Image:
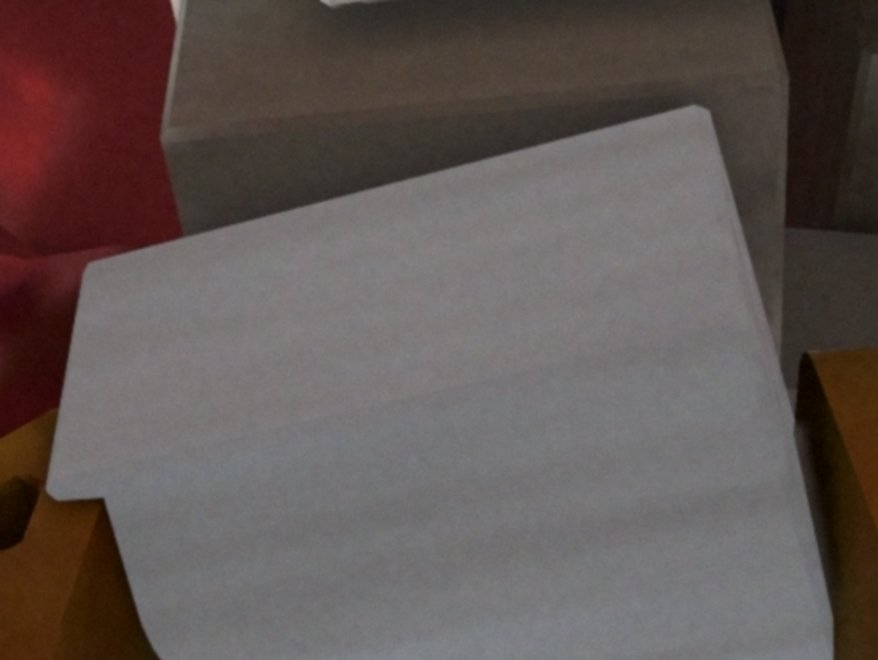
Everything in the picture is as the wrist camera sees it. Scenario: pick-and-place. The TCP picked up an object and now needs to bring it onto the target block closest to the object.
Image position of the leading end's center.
(452, 350)
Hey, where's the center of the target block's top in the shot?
(486, 286)
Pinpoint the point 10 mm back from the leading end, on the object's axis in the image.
(456, 478)
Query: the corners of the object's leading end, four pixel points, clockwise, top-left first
(80, 258), (705, 94), (799, 436), (253, 552)
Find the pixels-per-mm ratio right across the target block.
16.6
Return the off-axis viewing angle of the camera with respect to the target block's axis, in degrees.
41.3°
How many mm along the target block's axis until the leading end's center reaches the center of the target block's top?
6 mm
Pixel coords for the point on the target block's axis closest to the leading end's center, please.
(490, 352)
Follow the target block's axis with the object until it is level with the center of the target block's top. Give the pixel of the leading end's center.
(450, 284)
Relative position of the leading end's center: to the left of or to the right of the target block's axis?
left
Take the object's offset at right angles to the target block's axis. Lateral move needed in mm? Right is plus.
2 mm
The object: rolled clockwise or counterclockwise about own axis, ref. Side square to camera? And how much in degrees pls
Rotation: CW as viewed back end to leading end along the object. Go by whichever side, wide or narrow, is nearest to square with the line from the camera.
counterclockwise, 15.9°
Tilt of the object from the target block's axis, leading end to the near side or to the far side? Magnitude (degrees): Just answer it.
near side, 1.0°
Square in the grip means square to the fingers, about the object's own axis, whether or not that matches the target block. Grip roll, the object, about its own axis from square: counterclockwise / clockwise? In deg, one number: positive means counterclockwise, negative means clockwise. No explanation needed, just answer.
12.1
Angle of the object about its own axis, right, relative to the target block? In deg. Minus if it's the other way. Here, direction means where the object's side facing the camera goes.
-11.9
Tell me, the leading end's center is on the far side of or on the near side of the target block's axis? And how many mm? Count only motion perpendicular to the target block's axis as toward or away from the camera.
0 mm
